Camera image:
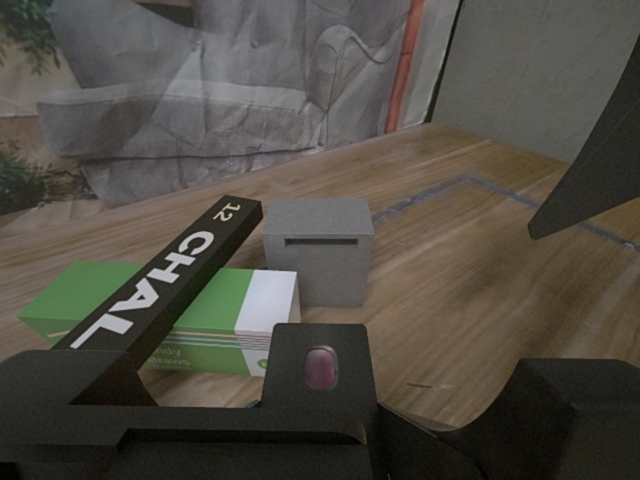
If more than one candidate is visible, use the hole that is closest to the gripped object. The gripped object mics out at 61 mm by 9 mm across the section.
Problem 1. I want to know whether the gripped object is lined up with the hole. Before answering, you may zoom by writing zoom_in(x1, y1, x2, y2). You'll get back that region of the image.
zoom_in(210, 150, 500, 440)
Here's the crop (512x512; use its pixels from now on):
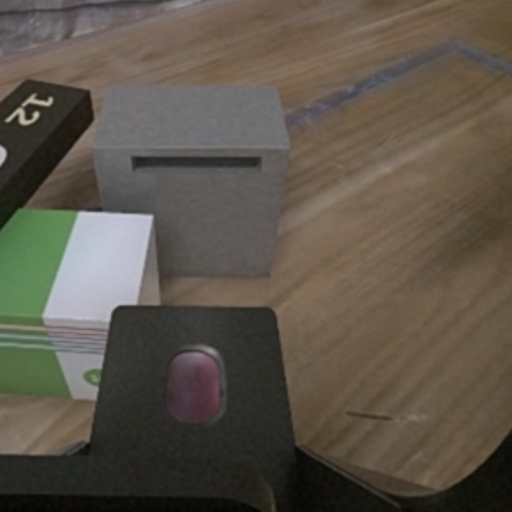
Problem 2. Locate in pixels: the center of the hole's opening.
x=196, y=165
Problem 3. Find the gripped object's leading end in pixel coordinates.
x=193, y=312
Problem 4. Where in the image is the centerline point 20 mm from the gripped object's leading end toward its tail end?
x=193, y=362
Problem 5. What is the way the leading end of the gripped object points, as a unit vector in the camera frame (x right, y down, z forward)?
[0.01, -0.60, 0.80]
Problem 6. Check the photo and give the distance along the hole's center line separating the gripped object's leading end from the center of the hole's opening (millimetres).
74.5 mm
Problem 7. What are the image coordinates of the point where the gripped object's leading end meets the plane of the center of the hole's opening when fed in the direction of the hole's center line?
x=195, y=179
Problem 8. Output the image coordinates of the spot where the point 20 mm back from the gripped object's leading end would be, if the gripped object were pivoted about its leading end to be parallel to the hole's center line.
x=193, y=363
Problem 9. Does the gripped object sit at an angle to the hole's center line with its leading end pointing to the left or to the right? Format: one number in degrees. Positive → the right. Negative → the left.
-0.2
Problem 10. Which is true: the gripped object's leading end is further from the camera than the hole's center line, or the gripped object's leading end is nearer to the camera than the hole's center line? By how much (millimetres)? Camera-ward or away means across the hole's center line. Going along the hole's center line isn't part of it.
Further, 9.4 mm
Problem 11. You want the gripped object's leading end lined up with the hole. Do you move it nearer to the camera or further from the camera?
Nearer
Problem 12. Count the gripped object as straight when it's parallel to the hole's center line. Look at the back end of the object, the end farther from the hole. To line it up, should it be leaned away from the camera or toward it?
Away
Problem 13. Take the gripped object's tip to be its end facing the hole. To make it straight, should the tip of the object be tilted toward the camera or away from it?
The tip should be tilted 3.4° toward the camera.
